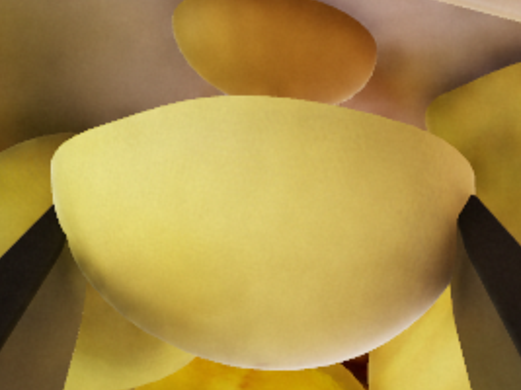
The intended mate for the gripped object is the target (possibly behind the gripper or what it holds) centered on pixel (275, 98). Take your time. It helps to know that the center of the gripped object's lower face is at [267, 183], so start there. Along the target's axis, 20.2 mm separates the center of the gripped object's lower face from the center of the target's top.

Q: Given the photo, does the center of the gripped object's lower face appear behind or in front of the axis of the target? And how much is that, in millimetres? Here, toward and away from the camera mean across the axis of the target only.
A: in front, 8.1 mm

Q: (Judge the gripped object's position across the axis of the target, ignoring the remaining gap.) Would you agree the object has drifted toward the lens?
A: Yes

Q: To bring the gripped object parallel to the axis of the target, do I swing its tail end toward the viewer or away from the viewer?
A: toward

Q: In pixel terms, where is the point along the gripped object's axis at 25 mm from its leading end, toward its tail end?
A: [270, 337]

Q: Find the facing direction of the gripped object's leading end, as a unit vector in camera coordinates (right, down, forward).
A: [-0.01, -0.89, 0.45]

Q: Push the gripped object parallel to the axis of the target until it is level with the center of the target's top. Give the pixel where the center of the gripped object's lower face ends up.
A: [266, 76]

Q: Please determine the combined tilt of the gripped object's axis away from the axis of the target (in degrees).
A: 2°
